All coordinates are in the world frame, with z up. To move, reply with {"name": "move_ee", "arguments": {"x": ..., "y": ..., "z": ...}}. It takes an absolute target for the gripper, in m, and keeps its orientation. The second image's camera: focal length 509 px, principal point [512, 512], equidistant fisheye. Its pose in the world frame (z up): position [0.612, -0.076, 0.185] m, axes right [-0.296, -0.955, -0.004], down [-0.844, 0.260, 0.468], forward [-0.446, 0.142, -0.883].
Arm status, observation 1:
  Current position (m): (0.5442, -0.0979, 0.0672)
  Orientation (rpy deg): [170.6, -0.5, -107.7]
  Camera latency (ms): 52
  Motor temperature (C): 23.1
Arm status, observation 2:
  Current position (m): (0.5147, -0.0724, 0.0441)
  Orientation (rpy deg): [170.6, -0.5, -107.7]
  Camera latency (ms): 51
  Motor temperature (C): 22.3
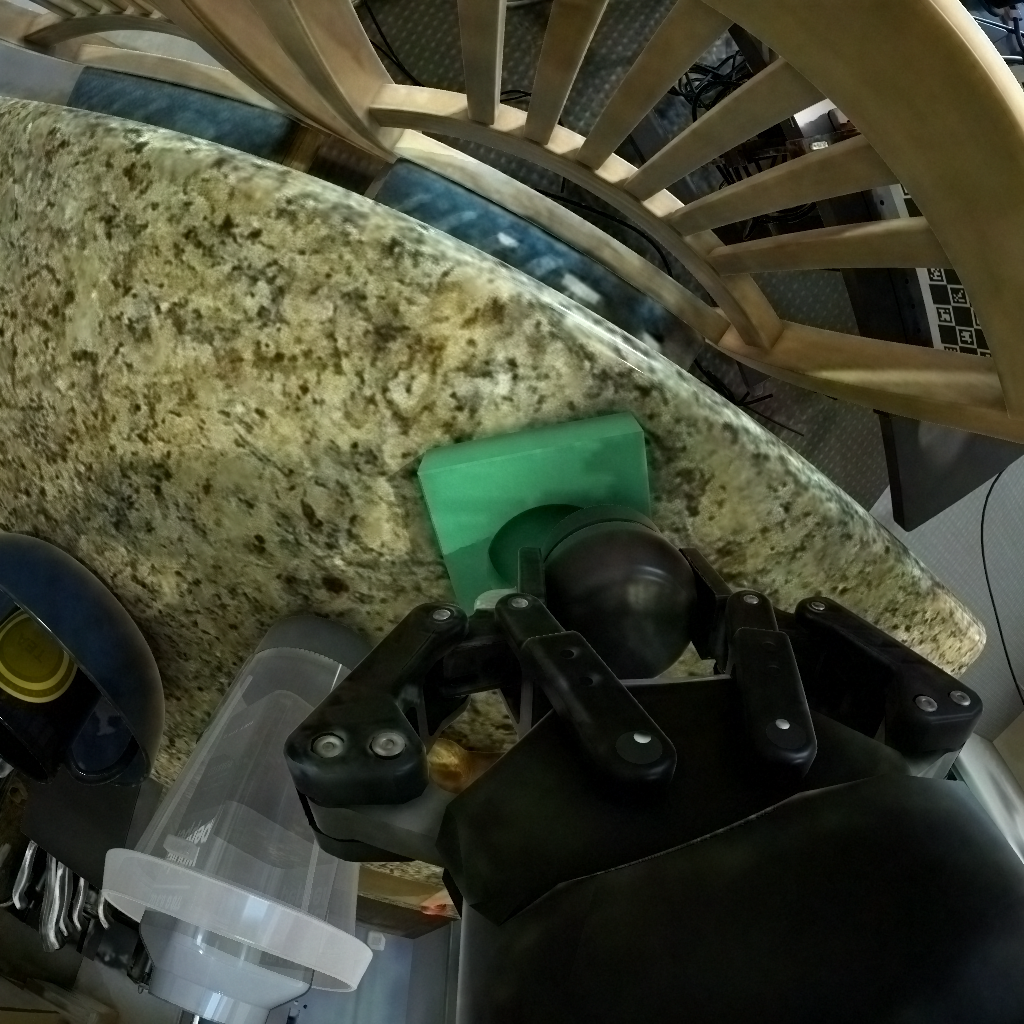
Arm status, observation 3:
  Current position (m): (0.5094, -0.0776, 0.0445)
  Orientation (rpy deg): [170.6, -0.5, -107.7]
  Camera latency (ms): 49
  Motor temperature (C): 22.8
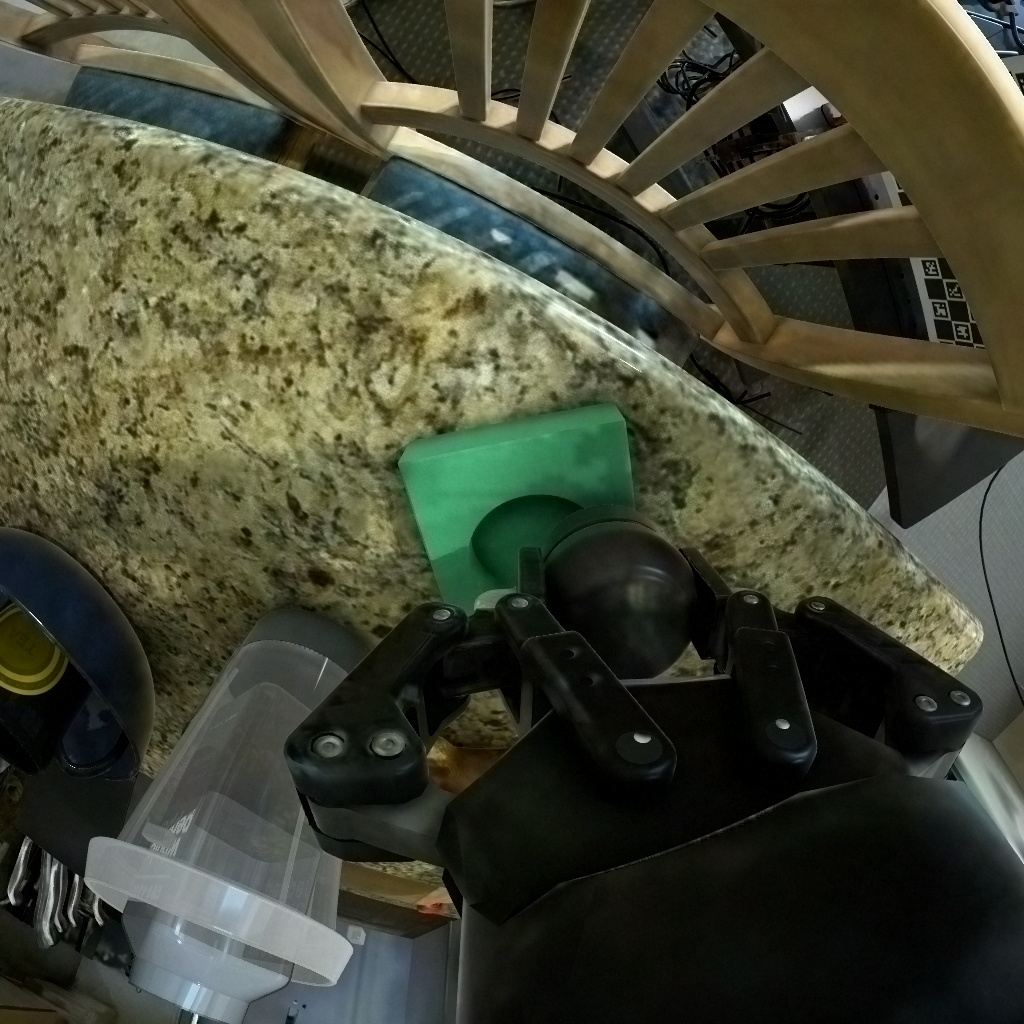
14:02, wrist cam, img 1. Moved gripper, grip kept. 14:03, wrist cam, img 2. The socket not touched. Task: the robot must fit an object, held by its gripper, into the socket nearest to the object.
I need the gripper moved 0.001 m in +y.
{"name": "move_ee", "arguments": {"x": 0.5094, "y": -0.0766, "z": 0.0445}}
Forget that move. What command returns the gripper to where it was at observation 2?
{"name": "move_ee", "arguments": {"x": 0.5147, "y": -0.0724, "z": 0.0441}}
